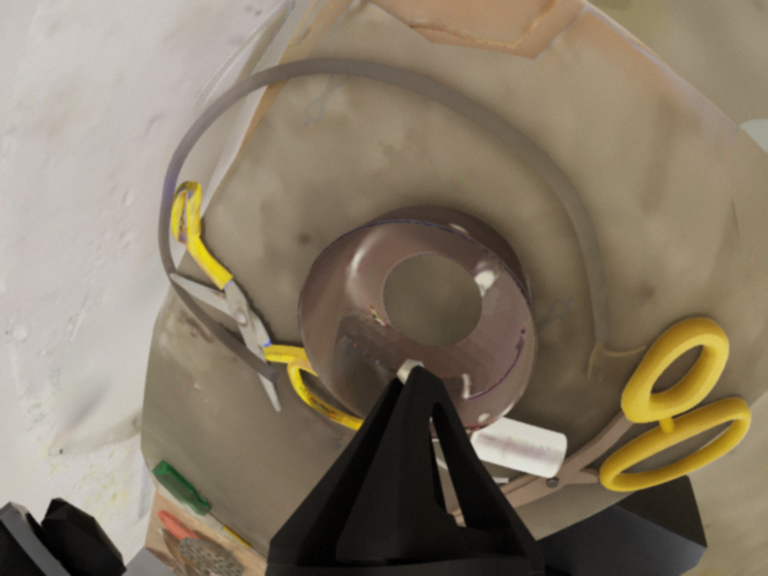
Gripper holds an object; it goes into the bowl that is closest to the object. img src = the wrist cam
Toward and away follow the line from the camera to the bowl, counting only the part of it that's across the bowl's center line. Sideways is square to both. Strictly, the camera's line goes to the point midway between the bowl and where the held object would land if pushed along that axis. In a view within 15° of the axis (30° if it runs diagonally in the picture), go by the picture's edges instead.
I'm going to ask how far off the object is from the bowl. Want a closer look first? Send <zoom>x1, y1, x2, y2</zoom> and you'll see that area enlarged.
<zoom>240, 106, 710, 576</zoom>
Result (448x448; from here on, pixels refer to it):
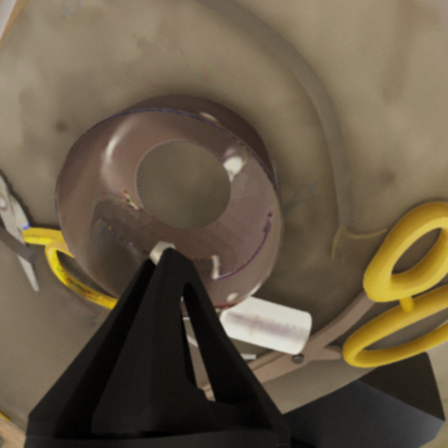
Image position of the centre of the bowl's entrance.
[160, 229]
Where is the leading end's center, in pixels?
[165, 251]
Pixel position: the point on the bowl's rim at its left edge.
[59, 176]
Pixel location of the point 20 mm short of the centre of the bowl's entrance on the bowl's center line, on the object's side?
[145, 255]
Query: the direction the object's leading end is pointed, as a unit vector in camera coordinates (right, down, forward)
[0.34, -0.36, 0.87]
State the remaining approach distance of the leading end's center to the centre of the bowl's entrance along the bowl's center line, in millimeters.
12.1 mm
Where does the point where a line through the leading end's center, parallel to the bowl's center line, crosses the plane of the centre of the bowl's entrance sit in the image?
[173, 236]
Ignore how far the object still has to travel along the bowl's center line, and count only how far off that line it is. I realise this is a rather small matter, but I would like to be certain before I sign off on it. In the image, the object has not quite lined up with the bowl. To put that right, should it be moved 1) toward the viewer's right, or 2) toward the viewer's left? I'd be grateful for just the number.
2
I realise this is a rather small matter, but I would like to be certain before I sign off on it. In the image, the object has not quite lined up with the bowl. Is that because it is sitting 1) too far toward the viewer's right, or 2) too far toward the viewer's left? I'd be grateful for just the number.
1
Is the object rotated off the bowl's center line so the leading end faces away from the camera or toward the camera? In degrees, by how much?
0°
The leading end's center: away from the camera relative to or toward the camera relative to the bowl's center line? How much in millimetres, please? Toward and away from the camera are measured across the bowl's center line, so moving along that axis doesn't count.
0.0 mm
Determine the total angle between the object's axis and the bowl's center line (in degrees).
1°
